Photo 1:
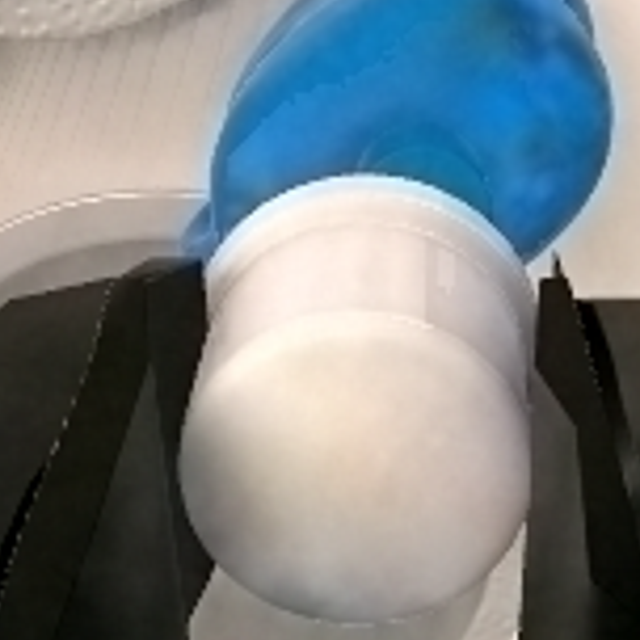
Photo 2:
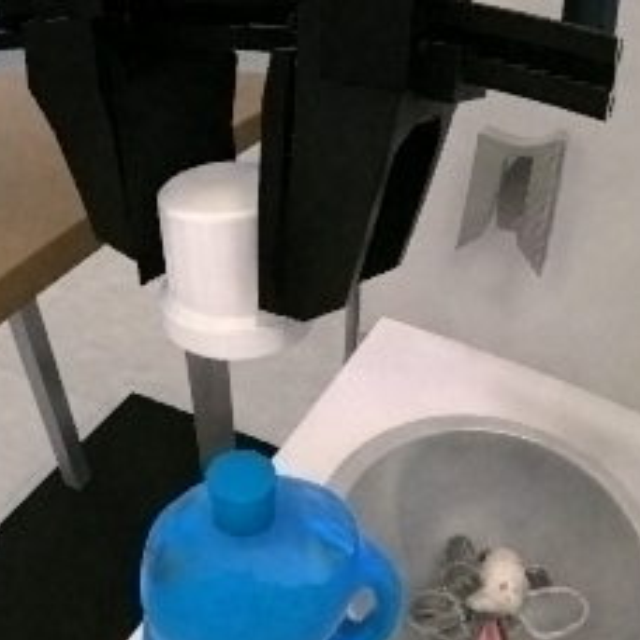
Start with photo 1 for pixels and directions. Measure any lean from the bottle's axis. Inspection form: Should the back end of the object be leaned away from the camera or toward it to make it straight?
The back end should be leaned 2° away from the camera.
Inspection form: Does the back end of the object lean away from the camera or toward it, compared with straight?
The back end leans 2° toward the camera.
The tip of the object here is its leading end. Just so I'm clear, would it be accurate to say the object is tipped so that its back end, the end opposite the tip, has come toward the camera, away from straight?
Yes
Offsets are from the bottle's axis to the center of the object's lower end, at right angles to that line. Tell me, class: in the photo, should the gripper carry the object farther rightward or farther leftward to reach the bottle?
It should carry it farther rightward.
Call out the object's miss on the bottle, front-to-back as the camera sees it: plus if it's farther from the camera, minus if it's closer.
-3.1 mm
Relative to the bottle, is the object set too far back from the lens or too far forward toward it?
Too far forward toward the lens, 3.1 mm.
